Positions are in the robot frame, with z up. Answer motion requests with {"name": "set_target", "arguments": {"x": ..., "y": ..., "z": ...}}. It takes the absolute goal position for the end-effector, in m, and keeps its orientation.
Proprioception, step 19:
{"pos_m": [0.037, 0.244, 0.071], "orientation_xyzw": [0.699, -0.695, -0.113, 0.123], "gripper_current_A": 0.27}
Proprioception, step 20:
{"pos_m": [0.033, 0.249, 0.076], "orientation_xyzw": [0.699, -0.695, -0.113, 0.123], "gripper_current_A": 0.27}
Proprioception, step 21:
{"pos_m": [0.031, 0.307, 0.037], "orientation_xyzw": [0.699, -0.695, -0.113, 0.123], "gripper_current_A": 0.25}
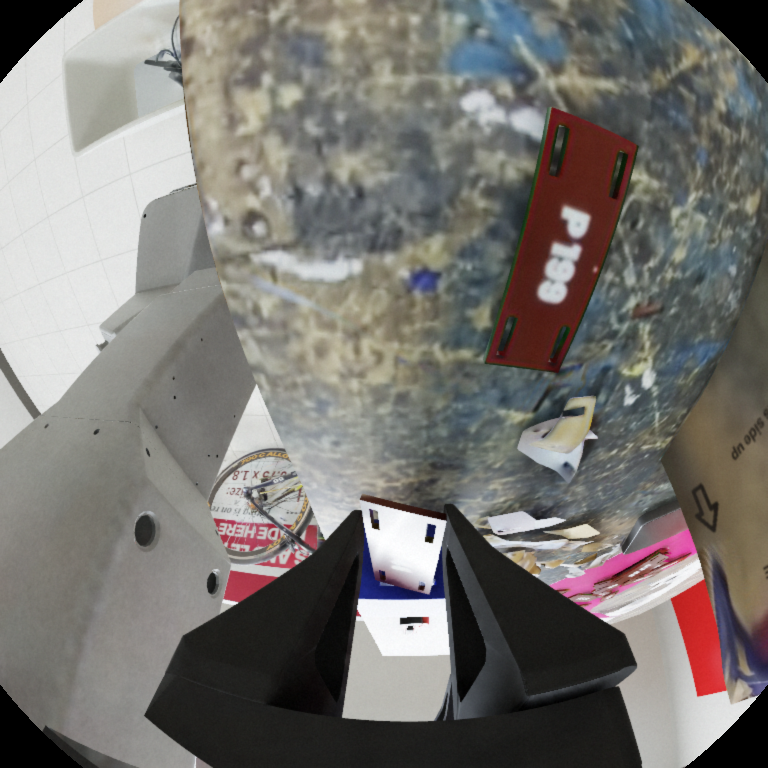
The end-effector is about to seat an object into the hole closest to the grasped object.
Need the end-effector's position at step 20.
[0.033, 0.249, 0.076]
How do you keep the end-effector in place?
{"name": "set_target", "arguments": {"x": 0.031, "y": 0.307, "z": 0.037}}
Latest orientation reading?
[0.699, -0.695, -0.113, 0.123]
